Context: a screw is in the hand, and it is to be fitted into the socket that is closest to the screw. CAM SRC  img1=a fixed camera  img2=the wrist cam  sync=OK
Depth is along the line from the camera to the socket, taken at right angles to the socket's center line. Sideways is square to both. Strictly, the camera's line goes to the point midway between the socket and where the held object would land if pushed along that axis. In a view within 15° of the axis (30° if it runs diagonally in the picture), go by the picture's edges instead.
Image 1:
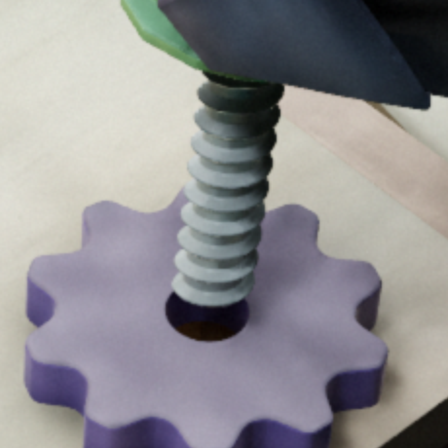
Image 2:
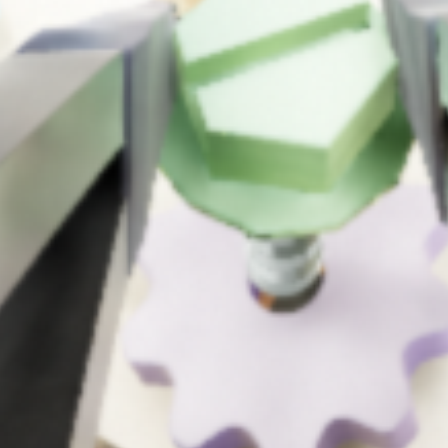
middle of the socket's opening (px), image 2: (285, 270)
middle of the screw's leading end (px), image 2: (280, 260)
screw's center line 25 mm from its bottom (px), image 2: (280, 178)
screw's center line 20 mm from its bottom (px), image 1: (225, 175)
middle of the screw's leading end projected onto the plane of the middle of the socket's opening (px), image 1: (207, 310)
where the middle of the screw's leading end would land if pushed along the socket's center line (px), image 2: (285, 271)
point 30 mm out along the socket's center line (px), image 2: (242, 175)
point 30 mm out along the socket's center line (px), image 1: (220, 159)
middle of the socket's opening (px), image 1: (207, 310)

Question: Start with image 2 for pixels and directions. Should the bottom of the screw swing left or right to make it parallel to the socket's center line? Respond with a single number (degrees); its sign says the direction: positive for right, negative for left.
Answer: 10

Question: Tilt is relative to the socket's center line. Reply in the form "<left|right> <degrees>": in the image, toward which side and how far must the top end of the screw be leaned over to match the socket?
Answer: left 10
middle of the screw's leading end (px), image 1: (208, 292)

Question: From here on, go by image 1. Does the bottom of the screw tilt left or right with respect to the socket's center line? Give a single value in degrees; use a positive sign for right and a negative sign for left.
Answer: -3

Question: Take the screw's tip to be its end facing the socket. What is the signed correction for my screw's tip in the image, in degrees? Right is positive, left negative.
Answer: 3°
